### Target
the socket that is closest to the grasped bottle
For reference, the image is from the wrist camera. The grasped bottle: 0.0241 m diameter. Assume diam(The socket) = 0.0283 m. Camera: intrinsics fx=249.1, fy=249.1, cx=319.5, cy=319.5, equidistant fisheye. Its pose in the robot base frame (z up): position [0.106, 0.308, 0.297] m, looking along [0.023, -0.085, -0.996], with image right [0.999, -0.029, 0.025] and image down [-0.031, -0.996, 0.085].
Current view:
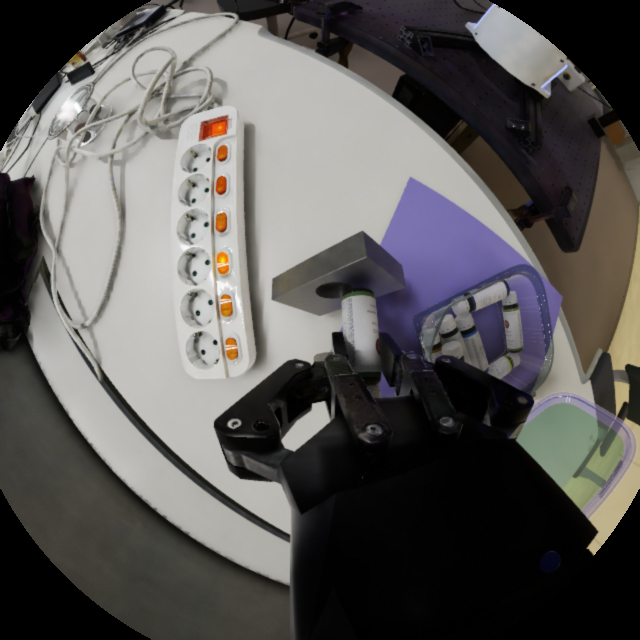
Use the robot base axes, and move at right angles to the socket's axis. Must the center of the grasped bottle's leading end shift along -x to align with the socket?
Yes

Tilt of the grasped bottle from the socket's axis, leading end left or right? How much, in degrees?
Right, 1 degree

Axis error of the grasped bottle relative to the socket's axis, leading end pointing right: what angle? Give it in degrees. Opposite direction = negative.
1

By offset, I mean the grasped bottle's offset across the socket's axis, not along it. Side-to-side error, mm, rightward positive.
17 mm

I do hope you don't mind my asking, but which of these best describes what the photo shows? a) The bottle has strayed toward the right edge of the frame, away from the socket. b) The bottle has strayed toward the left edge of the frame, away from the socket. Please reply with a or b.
a

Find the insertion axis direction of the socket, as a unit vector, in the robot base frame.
[0.00, 0.92, -0.40]

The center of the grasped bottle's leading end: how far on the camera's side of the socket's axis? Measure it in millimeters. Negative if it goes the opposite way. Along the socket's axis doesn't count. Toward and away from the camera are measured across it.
4

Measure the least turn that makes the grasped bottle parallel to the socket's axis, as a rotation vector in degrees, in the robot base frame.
[-1, 0, 1]

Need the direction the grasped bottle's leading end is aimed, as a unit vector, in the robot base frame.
[0.02, 0.92, -0.39]

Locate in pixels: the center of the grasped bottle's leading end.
(357,293)

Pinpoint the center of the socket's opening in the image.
(334,290)

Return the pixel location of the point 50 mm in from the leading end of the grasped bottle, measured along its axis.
(362,363)

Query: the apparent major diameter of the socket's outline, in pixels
38 px

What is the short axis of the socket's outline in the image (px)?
16 px

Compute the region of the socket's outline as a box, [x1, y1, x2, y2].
[315, 282, 353, 298]

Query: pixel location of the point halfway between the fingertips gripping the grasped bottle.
(359,345)

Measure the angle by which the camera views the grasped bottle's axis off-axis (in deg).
66 degrees

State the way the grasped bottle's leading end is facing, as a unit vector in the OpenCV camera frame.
[-0.02, -0.95, 0.31]

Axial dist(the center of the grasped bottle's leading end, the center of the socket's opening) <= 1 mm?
No

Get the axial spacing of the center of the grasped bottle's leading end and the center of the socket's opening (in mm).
5 mm

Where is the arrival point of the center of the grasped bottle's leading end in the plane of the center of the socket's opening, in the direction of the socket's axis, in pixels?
(357,286)

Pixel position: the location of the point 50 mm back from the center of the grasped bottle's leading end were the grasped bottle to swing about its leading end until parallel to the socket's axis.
(364,363)
